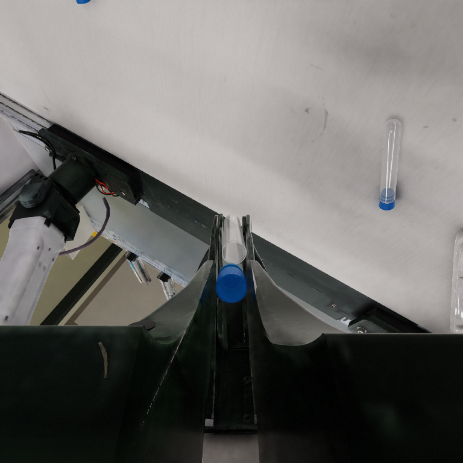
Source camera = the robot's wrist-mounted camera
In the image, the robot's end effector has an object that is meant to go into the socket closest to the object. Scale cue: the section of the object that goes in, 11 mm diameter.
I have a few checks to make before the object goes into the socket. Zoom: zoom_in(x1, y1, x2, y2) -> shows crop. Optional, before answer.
zoom_in(160, 210, 260, 310)
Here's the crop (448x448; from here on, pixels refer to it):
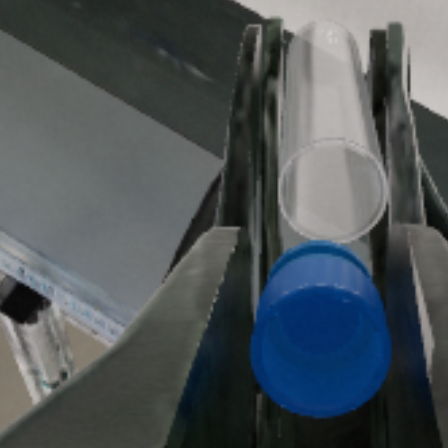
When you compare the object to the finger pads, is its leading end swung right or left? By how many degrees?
1 degree left
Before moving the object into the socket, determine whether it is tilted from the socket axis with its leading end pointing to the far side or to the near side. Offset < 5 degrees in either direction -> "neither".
neither
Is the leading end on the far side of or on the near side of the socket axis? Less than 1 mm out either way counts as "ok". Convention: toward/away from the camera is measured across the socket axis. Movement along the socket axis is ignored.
far side
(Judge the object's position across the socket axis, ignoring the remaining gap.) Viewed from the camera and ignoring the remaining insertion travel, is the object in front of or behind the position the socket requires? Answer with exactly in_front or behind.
behind
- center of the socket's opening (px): (333, 191)
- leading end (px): (319, 285)
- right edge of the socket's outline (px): (385, 188)
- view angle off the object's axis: 21 degrees
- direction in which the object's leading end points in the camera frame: [-0.01, -0.24, 0.97]
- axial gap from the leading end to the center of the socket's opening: 11 mm
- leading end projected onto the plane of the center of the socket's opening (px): (318, 247)
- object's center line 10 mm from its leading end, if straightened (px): (321, 324)
